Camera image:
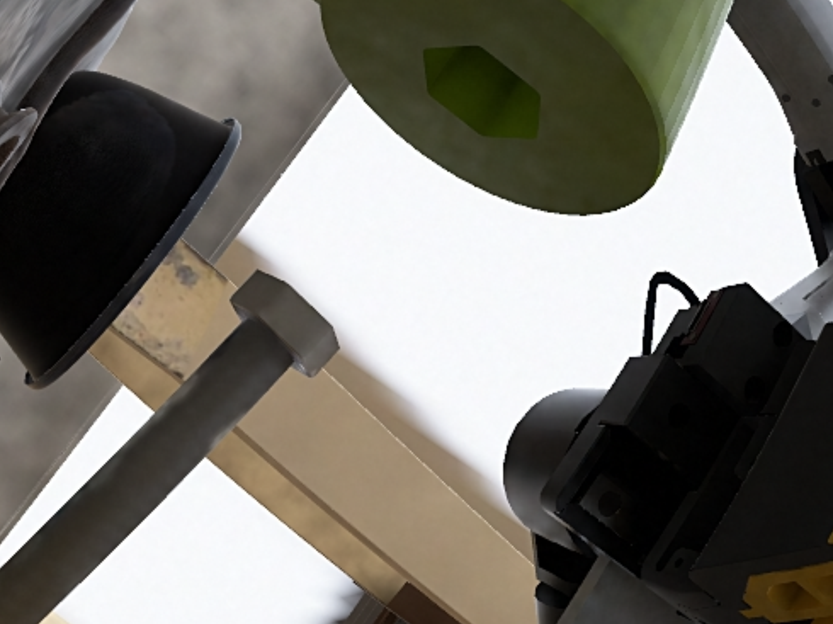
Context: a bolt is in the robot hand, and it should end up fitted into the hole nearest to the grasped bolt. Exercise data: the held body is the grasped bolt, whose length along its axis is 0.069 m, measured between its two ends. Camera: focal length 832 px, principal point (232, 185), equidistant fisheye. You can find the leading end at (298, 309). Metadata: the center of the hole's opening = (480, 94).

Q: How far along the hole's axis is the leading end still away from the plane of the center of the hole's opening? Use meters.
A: 0.029 m
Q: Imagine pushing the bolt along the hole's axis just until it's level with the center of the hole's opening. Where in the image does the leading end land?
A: (450, 86)
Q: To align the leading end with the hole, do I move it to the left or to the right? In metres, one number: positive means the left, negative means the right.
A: -0.003
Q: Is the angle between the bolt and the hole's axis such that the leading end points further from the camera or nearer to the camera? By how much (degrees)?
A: 0°
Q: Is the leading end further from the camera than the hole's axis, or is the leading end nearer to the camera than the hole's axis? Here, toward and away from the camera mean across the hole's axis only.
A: Further
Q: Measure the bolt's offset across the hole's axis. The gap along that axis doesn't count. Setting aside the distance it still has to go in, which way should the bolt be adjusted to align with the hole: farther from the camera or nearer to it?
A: Nearer
